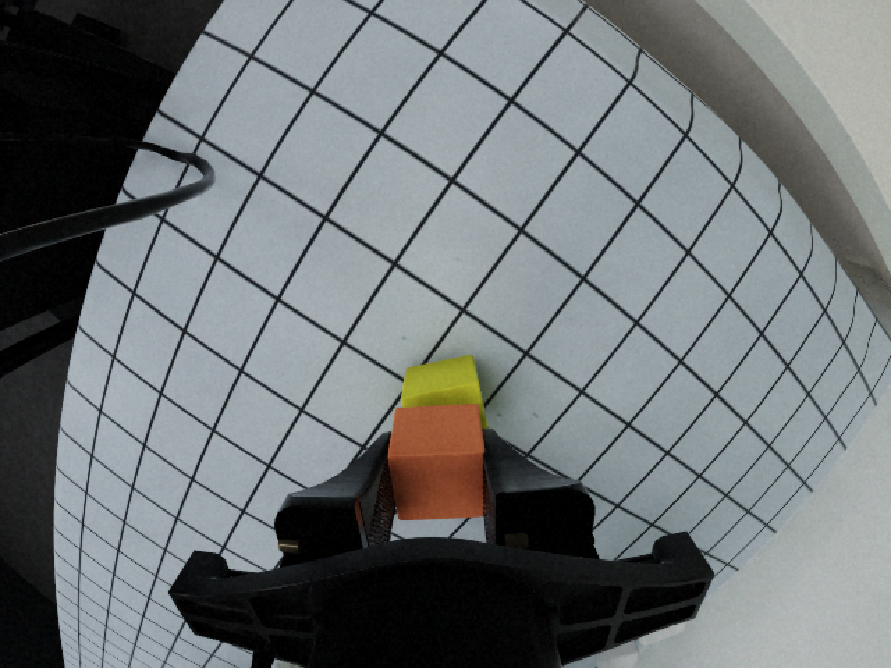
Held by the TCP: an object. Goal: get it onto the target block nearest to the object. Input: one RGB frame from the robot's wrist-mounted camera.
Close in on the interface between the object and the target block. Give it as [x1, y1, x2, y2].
[330, 340, 530, 540]
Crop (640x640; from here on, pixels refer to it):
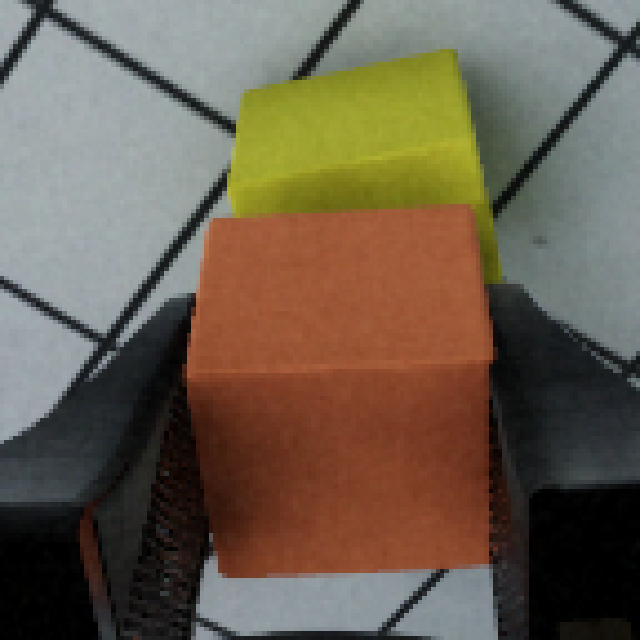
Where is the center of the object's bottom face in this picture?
x=348, y=312
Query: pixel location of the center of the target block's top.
x=376, y=273
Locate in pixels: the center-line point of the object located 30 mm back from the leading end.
x=348, y=461
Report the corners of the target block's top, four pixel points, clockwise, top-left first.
x=222, y=187, x=476, y=135, x=519, y=350, x=284, y=396
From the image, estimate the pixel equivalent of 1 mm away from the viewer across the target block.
6.3
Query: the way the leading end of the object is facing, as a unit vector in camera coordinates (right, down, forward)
[-0.01, -0.39, 0.92]
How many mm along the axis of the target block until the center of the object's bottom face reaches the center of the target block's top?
4.5 mm
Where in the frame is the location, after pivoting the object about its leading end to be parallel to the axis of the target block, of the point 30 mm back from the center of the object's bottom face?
x=350, y=445
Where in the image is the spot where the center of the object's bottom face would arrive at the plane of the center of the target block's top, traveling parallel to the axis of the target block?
x=348, y=295
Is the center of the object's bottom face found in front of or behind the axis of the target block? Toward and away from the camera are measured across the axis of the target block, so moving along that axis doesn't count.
behind
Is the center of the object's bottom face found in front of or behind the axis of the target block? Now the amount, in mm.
behind, 3.5 mm
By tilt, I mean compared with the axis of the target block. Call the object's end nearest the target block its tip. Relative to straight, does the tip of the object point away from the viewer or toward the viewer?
toward
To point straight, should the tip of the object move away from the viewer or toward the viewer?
away
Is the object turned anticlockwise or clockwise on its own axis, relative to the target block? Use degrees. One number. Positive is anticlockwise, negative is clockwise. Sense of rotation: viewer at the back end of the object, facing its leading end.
-8.9
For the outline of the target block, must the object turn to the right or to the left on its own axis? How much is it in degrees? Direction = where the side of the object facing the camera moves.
left, 8.9°
